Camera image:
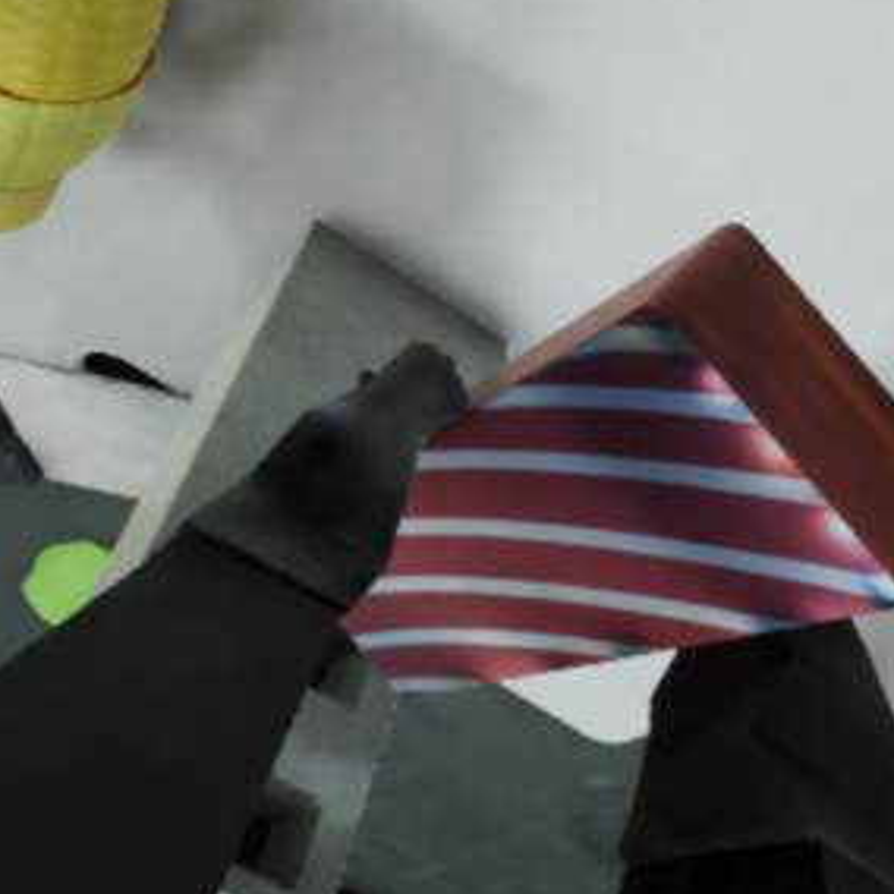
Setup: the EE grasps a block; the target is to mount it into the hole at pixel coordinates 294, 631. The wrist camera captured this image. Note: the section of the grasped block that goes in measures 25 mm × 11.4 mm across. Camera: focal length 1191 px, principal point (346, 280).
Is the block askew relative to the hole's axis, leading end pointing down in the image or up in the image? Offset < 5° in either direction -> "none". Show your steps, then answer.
Leading end at (365, 585)
50 mm back along its center line: (600, 490)
If it were straight, that would be at (631, 412)
The difference has a component of 84.7 px down in the image
At about 10.73 px/mm, that's 84.7 / 10.73 = 7.9 mm
Its rear end leans asin(7.9 / 50) = 9° that way, so its leading end points up in the image
Answer: up

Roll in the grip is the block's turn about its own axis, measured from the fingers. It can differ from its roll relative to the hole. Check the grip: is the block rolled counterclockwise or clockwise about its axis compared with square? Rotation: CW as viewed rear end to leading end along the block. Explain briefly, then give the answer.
Across its leading end, its midline runs from (298, 504) to (432, 668)
Square in the fingers, that would run from (276, 533) to (451, 637)
So it's rolled about 21° clockwise
Answer: clockwise

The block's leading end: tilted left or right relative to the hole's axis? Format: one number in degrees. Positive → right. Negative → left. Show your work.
Leading end at (365, 585)
50 mm back along its center line: (600, 490)
If it were straight, that would be at (631, 412)
The difference has a component of 38.3 px left
At about 9.66 px/mm, that's 38.3 / 9.66 = 4.0 mm
Its rear end leans asin(4.0 / 50) = 5° that way, so its leading end points right
Answer: 5

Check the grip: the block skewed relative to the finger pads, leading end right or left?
left

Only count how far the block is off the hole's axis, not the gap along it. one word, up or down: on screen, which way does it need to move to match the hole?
up

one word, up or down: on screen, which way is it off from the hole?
down

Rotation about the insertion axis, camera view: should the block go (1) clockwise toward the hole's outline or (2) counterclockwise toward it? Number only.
2

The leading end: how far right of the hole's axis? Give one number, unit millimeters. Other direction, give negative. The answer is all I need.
-7.4

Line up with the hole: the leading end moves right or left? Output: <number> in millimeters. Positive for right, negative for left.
7.4

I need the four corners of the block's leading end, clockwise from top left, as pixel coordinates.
(265, 534), (331, 475), (462, 635), (401, 702)

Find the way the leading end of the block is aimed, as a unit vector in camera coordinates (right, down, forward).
[-0.38, 0.38, 0.85]

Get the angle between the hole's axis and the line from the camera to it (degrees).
30

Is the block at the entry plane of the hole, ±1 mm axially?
no

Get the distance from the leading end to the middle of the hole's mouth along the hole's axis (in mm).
36.0

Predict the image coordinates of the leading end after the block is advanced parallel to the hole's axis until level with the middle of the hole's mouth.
(246, 663)
